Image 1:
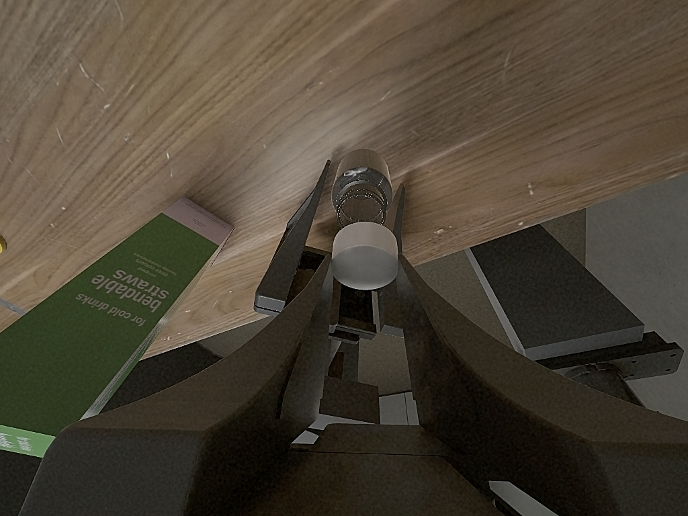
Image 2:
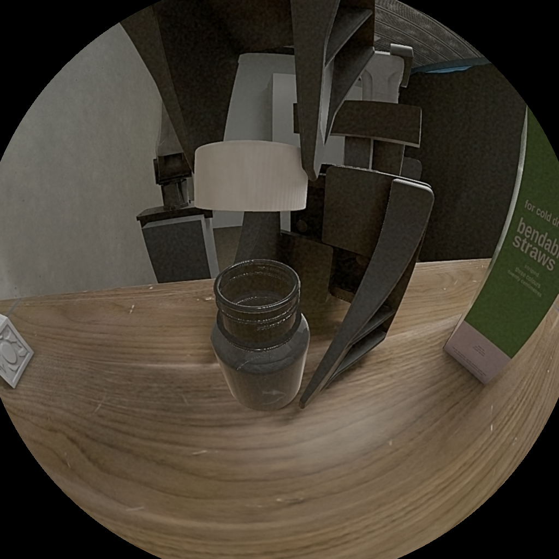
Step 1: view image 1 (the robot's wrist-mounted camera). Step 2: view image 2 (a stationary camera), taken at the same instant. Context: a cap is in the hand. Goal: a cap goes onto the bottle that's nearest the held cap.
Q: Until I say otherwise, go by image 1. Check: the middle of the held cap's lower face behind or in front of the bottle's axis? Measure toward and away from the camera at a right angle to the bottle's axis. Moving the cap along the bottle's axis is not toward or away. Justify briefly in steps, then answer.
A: Image 1: leading end at [364, 246], bottle at [360, 216]
Image 2: leading end at [250, 203], bottle at [256, 279]
Let g be the gap along the axis, d the offset away from image 1's camera, and s the offset to the right in image 1
s ≈ 3.0 mm
In image 1 it looks 17.1 mm out along the axis: 0.48 g + 0.88 d - 0.02 s = 17.1
In image 2 it looks 25.7 mm out along the axis: 0.82 g + 0.51 d + 0.25 s = 25.7
Solving: g = 27.7 mm, d = 4.4 mm
=> Behind
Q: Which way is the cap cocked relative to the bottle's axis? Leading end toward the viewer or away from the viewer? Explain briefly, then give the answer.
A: Leading end at [364, 246]
10 mm back along its center line: [364, 258]
If it were straight, that would be at [364, 256]
The difference has a component of 2.2 px away from the viewer
At about 1.4 px/mm, that's 2.2 / 1.4 = 1.6 mm
Its rear end leans asin(1.6 / 10) = 9° that way, so its leading end points toward the viewer
=> Toward
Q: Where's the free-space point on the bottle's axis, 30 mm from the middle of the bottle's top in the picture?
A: [359, 242]
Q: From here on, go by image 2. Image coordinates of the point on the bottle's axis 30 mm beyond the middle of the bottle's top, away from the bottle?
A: [252, 200]
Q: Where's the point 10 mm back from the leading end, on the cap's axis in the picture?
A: [251, 174]
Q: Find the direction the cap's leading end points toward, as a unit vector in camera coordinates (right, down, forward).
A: [-0.07, 0.89, 0.44]
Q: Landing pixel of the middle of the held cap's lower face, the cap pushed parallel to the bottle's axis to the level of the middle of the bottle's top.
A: [253, 272]
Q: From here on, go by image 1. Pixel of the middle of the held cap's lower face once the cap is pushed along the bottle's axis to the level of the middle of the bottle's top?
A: [365, 222]
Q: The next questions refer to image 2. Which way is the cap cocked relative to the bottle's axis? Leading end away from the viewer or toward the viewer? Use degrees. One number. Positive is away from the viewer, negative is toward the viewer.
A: -8
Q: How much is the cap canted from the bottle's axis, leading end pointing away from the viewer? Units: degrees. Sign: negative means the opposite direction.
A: -8
